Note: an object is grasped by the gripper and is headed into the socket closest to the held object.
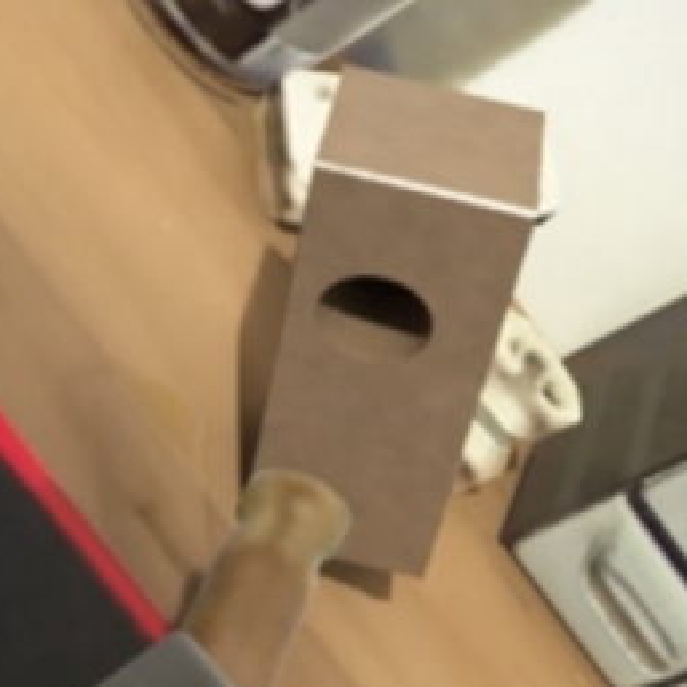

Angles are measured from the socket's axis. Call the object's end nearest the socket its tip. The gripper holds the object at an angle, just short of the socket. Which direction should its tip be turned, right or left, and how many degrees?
Left, 8 degrees

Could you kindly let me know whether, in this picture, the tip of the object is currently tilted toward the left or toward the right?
The tip is tilted toward the right.

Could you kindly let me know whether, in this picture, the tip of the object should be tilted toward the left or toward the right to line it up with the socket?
The tip should be tilted toward the left.

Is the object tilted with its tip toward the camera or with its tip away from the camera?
It's tilted 4° with its tip toward the camera.

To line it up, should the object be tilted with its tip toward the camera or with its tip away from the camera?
Tilt it 4° with its tip away from the camera.

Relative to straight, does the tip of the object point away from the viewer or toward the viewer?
toward

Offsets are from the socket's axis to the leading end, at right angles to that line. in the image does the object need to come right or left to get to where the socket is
right

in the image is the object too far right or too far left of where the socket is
too far left

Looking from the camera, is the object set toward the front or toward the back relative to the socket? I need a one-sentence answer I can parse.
It is set toward the front.

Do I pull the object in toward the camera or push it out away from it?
Push it out away from the camera, 7.2 mm.

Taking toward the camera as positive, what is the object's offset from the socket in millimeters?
7.2 mm
